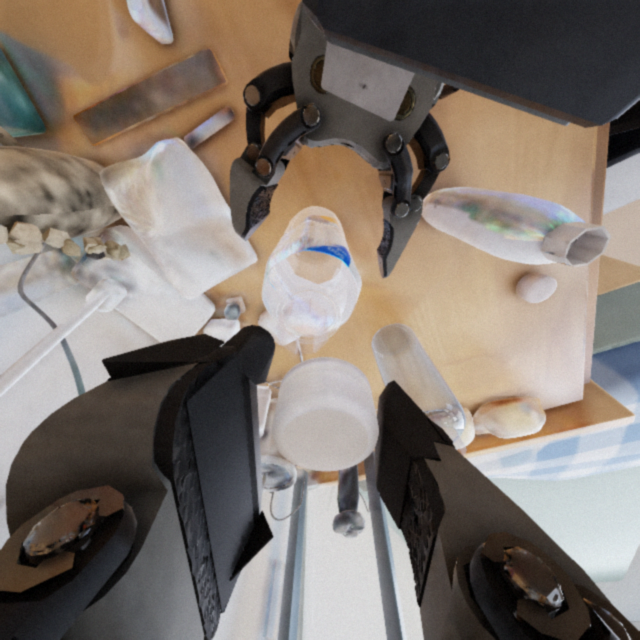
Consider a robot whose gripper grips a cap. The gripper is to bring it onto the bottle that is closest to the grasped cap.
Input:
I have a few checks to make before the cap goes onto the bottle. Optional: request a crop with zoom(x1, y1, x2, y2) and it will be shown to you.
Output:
zoom(240, 240, 470, 470)
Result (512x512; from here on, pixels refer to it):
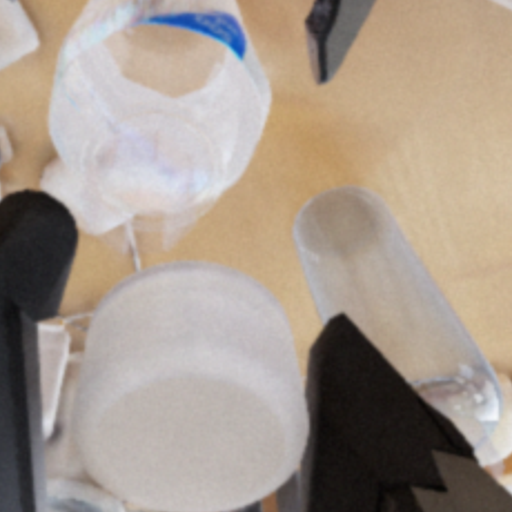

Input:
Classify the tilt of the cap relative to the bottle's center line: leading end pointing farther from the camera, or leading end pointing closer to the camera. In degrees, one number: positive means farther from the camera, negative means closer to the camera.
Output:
5

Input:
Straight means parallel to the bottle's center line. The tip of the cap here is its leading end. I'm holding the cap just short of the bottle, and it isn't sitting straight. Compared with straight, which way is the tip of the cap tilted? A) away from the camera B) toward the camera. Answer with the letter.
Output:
A

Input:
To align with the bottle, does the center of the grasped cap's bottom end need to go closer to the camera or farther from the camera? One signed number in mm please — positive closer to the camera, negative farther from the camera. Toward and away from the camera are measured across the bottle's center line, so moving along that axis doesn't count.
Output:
-0.7

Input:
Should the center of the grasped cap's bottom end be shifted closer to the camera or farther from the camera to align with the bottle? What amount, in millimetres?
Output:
Farther, 0.7 mm

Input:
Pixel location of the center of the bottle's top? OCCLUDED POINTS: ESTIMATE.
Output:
(139, 210)

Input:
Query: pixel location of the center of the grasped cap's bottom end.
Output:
(189, 342)

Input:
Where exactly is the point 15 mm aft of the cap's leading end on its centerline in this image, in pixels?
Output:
(189, 430)

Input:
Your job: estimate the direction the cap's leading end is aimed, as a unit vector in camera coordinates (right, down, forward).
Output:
[0.02, -0.44, 0.90]

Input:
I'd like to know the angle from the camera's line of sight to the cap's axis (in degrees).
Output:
43°

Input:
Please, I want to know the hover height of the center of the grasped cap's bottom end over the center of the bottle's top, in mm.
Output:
34.5 mm

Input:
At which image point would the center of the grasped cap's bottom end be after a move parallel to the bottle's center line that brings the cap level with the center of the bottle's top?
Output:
(186, 209)

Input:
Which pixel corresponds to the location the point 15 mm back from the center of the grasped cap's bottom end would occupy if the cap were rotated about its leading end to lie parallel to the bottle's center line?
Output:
(191, 437)
